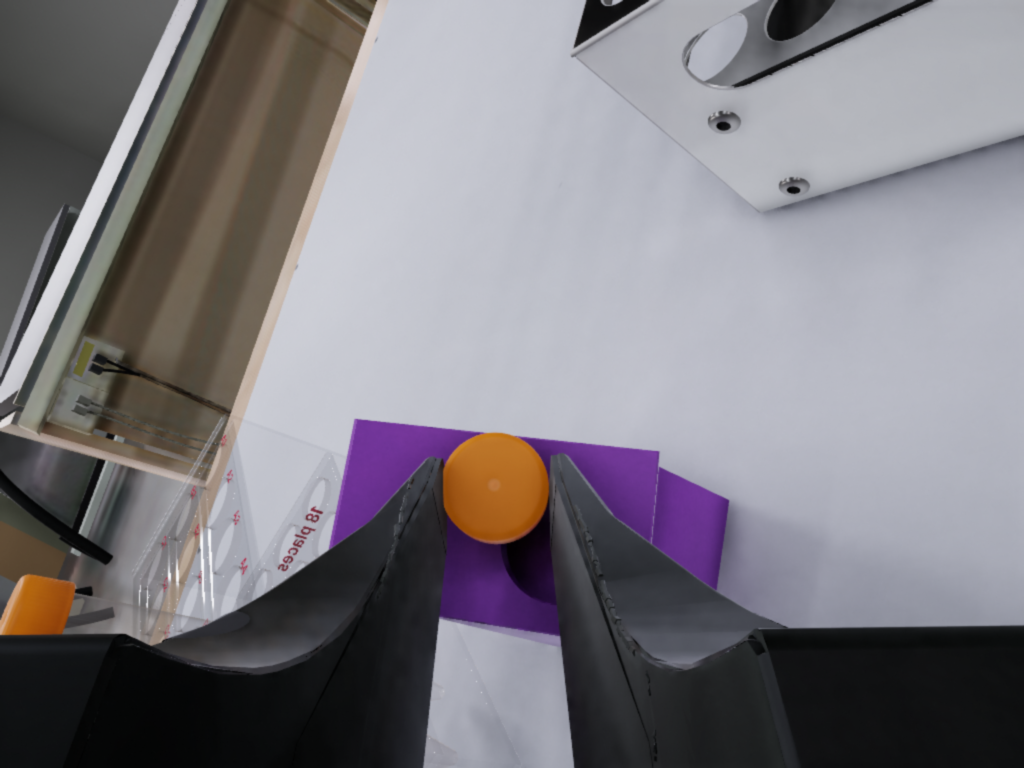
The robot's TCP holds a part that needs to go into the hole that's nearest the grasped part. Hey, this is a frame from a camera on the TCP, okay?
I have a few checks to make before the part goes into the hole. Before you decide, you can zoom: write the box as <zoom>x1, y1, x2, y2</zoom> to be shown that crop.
<zoom>350, 310, 750, 710</zoom>
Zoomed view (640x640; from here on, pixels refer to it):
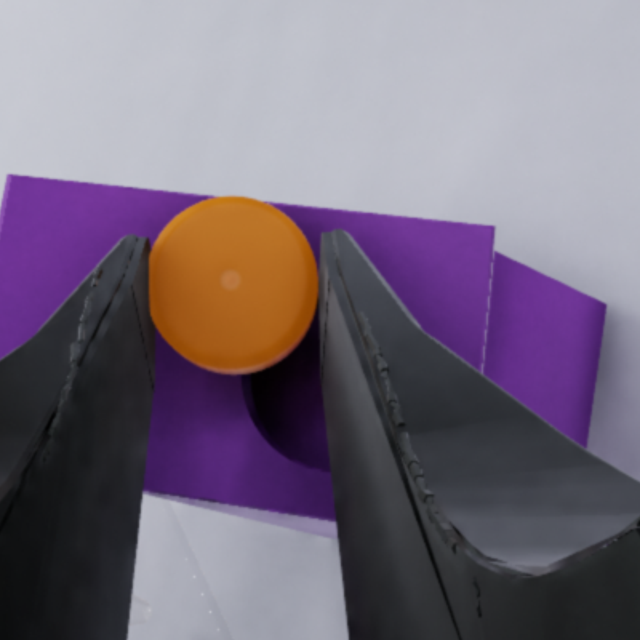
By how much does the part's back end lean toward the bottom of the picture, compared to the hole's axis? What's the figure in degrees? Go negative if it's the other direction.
1
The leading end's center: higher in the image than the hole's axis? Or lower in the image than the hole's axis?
higher
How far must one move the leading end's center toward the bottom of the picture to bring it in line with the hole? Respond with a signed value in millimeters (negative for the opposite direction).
10.4
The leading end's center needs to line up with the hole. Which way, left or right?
right
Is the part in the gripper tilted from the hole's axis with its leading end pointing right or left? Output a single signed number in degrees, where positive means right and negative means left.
-8
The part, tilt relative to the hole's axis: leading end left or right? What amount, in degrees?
8 degrees left
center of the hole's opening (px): (334, 373)
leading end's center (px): (235, 290)
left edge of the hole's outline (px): (241, 375)
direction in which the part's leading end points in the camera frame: [0.03, 0.25, 0.97]
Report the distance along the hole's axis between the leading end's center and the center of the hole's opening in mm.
Unclear when looking along the axis: probably 0 to 16 mm. A look from the side would settle it.
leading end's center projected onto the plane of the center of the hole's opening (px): (239, 293)
